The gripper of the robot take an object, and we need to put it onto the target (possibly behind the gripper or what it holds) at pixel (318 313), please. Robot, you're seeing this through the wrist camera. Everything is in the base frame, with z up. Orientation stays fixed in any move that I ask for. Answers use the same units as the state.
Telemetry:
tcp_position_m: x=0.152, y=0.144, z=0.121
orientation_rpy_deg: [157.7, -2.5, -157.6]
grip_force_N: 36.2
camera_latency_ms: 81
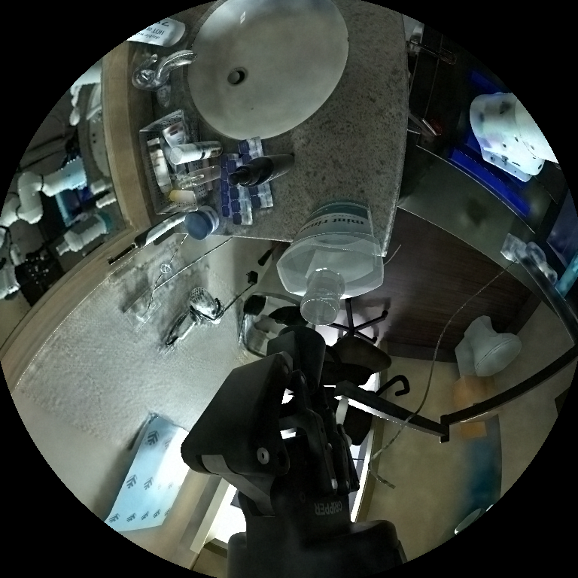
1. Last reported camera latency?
81 ms
